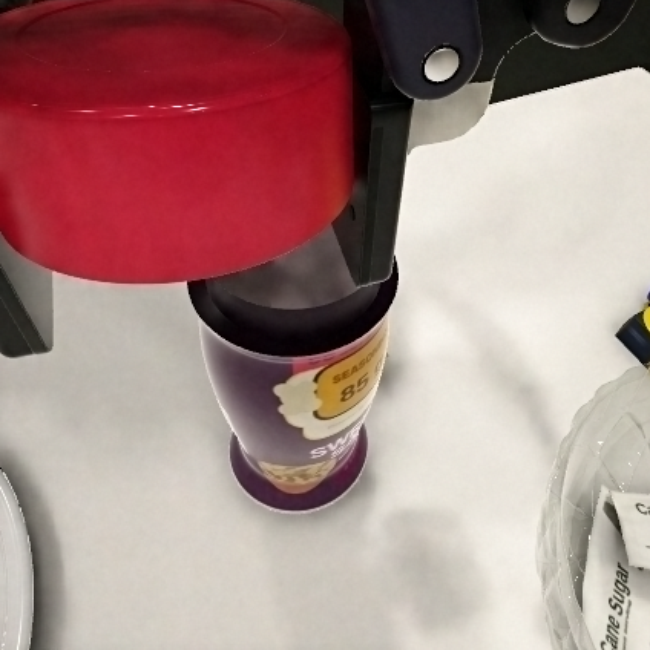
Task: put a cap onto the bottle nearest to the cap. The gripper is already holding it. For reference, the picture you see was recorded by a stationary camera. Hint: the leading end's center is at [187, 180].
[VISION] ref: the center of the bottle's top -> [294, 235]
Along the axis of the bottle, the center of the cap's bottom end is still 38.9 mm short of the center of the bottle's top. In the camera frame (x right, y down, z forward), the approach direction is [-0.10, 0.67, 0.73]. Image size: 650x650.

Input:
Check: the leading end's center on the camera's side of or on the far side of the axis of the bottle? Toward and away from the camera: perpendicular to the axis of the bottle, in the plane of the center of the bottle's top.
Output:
camera's side
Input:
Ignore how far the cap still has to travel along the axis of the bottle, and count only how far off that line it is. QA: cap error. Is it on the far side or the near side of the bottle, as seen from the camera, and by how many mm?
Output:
Near side, 25 mm
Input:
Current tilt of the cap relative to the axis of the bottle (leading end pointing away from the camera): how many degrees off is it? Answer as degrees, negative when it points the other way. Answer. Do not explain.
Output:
-11.1
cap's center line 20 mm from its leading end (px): [161, 45]
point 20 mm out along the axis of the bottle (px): [292, 167]
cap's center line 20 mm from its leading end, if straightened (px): [163, 57]
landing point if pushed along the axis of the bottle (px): [216, 332]
